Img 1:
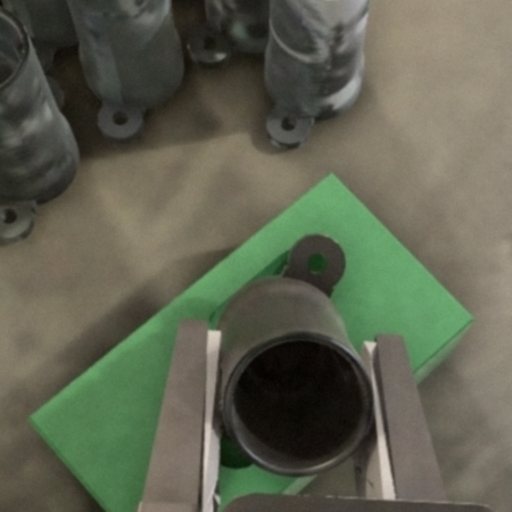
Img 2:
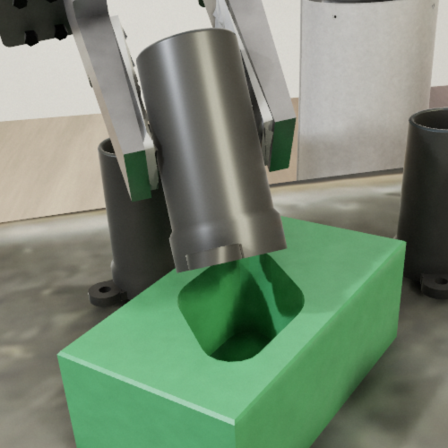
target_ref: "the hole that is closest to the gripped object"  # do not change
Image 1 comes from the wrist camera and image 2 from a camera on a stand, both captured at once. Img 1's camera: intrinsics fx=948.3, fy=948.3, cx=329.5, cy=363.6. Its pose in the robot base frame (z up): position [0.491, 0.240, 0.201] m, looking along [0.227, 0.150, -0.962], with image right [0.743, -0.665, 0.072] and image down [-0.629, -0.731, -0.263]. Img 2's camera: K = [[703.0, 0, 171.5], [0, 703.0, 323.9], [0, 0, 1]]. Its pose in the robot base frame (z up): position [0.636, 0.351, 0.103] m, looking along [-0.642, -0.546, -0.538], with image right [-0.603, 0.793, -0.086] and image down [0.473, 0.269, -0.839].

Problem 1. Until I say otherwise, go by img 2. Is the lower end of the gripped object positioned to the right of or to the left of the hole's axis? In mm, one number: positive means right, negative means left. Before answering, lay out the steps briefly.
Lower end at (231, 260), hole at (240, 298)
Gap along the axis ≈ 9.7 mm
Pushed straight in, it lands at (233, 300)
Its miss has a component of 6.7 px left
Scale that way ≈ 4.58 px/mm
Offset = 6.7 / 4.58 = 1.5 mm
Answer: -1.5

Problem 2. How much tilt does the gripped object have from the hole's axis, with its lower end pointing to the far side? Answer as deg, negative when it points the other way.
-27

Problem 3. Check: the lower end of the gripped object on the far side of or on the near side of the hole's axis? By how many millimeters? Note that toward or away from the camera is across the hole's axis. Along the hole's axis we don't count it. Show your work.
Img 2: lower end at (231, 260), hole at (240, 298)
Img 1: lower end at (279, 338), hole at (270, 354)
Let g be the gap along the axis, d the offset away from img 2's camera, and s the offset to the right in img 2
s ≈ -1.5 mm
In img 2 it looks 8.0 mm out along the axis: 0.86 g + 0.51 d = 8.0
In img 1 it looks 2.9 mm out along the axis: 0.27 g - 0.94 d + 0.21 s = 2.9
Solving: g = 9.7 mm, d = -0.6 mm
Answer: 0.6 mm to the near side

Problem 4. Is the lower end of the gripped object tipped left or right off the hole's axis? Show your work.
Lower end at (231, 260)
30 mm back along its center line: (201, 119)
If it were straight, that would be at (225, 119)
The difference has a component of 25.5 px left
At about 5.05 px/mm, that's 25.5 / 5.05 = 5.0 mm
Its upper end leans asin(5.0 / 30) = 10° that way, so its lower end points right
Answer: right
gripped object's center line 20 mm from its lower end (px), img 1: (286, 364)
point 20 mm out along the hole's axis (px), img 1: (271, 322)
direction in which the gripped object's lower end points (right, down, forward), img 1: [-0.11, -0.24, 0.96]
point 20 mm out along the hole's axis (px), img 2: (236, 214)
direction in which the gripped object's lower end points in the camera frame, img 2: [0.22, 0.97, 0.07]
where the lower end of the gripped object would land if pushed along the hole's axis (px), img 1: (278, 353)
